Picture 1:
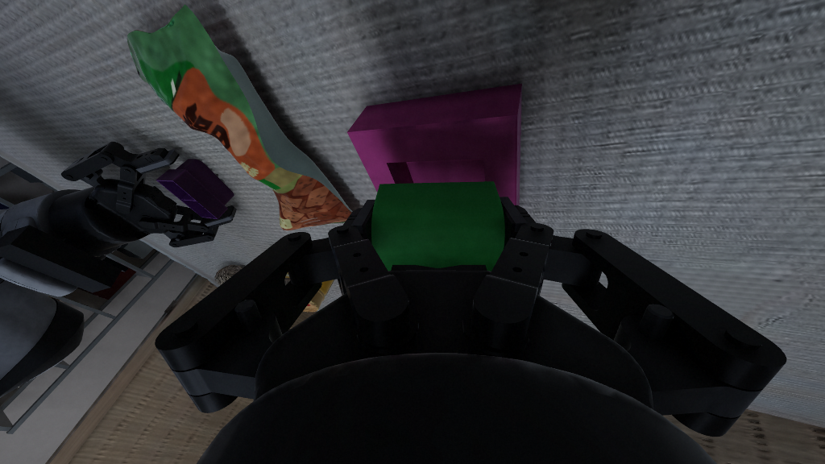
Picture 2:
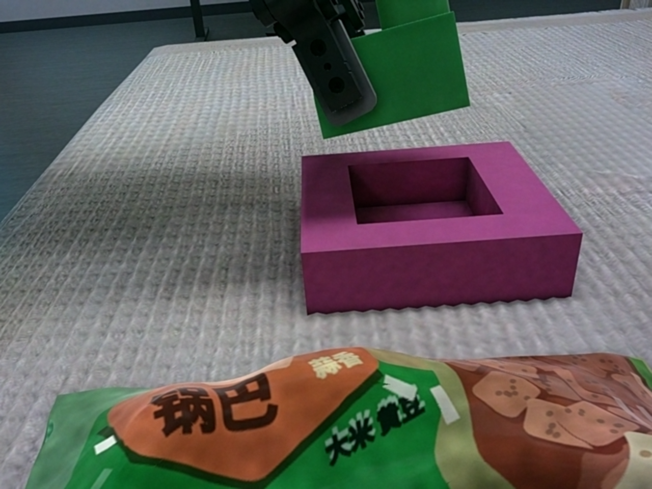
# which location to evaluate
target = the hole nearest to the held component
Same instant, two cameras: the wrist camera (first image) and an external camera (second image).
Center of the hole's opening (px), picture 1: (440, 197)
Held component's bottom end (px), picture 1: (435, 226)
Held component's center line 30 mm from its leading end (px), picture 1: (436, 262)
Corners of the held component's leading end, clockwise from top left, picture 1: (379, 183), (494, 181), (481, 261), (391, 261)
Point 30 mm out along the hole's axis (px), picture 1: (430, 229)
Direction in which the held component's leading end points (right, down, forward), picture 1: [0.05, -0.65, 0.76]
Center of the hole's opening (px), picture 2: (418, 187)
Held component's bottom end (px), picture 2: (400, 117)
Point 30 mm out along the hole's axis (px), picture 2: (419, 128)
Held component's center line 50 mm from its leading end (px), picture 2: (377, 6)
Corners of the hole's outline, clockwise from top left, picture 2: (347, 165), (469, 156), (503, 214), (356, 224)
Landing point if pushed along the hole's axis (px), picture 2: (400, 182)
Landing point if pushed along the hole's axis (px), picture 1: (447, 189)

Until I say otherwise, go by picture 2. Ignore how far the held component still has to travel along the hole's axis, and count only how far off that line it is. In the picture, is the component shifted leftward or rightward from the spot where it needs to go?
It's shifted leftward.

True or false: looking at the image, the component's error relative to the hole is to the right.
False

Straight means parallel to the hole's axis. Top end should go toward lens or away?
toward

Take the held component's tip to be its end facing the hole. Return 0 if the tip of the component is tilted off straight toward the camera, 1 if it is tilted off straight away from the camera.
0

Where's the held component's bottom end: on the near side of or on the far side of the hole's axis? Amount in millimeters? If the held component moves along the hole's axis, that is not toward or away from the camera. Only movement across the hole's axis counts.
Far side, 5 mm

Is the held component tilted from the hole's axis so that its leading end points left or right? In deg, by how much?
Right, 12°

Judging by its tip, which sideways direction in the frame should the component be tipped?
Left

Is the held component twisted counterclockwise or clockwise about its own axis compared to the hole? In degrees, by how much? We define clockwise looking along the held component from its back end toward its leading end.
Clockwise, 11°

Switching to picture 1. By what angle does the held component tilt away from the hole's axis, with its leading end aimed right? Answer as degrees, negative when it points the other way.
-12

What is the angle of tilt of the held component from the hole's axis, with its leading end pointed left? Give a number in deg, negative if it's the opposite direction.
+12
